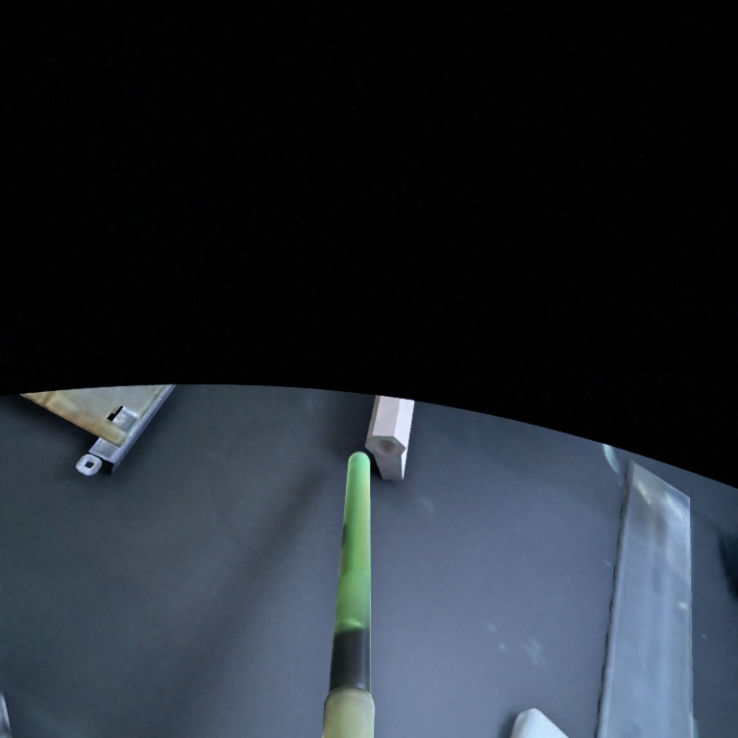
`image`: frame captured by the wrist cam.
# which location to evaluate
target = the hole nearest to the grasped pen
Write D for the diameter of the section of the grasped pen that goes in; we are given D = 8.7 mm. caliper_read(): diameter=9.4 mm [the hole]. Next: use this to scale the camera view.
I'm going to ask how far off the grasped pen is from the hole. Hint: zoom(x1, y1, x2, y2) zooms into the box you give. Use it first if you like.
zoom(280, 410, 410, 540)
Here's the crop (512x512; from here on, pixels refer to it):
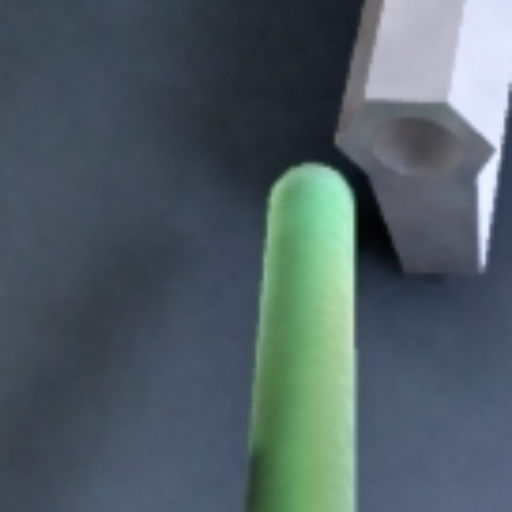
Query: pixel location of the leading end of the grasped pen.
[312, 189]
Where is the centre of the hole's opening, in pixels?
[416, 147]
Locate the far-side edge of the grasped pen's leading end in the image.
[307, 220]
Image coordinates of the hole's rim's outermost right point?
[462, 157]
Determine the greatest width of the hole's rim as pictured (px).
95 px
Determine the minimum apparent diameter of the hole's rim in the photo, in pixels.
58 px
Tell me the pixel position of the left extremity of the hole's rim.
[369, 137]
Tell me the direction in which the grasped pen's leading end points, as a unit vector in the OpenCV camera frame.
[0.01, -0.47, 0.88]
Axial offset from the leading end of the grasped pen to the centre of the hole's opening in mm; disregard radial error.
8 mm
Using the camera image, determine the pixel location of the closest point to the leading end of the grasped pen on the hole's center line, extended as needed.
[404, 209]
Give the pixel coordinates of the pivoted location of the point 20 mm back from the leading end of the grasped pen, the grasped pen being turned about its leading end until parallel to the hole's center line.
[273, 368]
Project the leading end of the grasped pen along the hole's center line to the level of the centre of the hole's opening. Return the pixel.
[325, 127]
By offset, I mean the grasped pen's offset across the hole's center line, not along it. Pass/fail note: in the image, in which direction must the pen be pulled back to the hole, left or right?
Right
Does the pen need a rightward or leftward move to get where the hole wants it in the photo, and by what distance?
Rightward, 9 mm
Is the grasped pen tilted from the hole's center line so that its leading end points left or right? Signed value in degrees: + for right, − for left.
-7
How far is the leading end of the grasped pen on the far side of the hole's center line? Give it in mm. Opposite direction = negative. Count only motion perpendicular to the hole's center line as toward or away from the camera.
0
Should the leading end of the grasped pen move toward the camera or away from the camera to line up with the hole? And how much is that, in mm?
0 mm
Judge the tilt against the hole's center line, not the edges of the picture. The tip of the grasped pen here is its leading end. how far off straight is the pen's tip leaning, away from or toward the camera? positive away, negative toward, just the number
+17°
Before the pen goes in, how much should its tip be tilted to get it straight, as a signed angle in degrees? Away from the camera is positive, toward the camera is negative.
-17°
